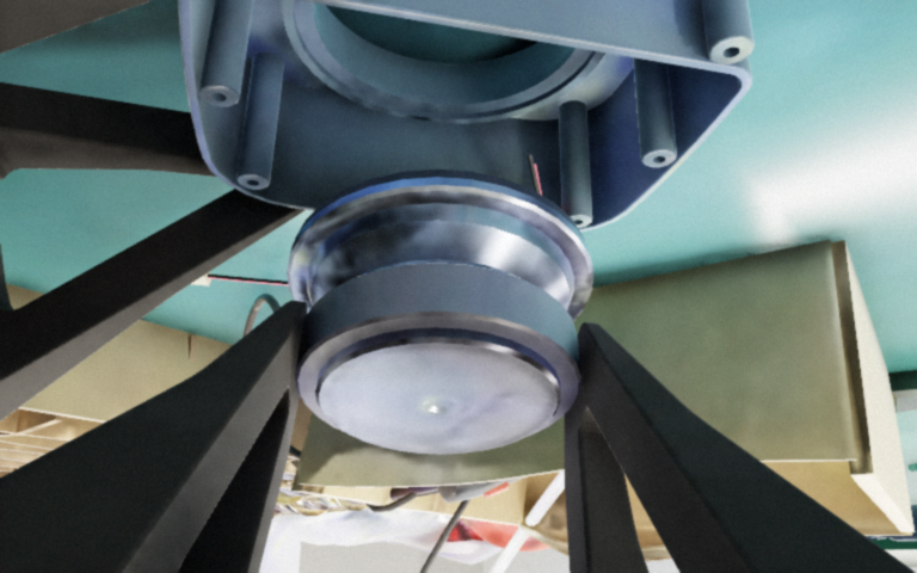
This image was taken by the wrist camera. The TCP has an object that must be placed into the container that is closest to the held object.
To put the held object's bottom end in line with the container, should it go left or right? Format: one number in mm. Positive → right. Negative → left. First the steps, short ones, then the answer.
Leading end at [440, 273], container at [445, 145]
Gap along the axis ≈ 15.1 mm
Pushed straight in, it lands at [443, 198]
Its miss has a component of 1.1 px left
Scale that way ≈ 5.76 px/mm
Offset = 1.1 / 5.76 = 0.2 mm
Answer: 0.2
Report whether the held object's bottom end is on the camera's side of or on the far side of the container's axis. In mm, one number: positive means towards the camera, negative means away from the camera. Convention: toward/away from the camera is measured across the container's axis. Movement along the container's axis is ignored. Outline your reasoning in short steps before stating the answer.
Leading end at [440, 273], container at [445, 145]
Gap along the axis ≈ 15.1 mm
Pushed straight in, it lands at [443, 198]
Its miss has a component of 52.3 px away from the camera
Scale that way ≈ 2.9 px/mm
Offset = 52.3 / 2.9 = 18.0 mm
Answer: -18.0
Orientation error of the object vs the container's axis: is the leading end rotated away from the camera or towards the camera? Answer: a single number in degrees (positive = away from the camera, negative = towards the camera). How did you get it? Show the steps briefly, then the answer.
If it were straight, the object would be seen about 67° from end-on
It's seen about 53° from end-on
Its back end leans 67 - 53 = 14° towards the camera, so its leading end points away from the camera
Answer: 14
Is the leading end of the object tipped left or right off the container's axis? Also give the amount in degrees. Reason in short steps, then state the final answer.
Leading end at [440, 273]
20 mm back along its center line: [439, 372]
If it were straight, that would be at [437, 383]
The difference has a component of 0.9 px right
At about 6.06 px/mm, that's 0.9 / 6.06 = 0.1 mm
Its back end leans asin(0.1 / 20) = 0° that way
Answer: 0°
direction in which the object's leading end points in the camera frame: [0.00, -0.81, 0.59]
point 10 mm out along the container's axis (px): [444, 200]
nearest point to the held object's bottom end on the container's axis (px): [443, 229]
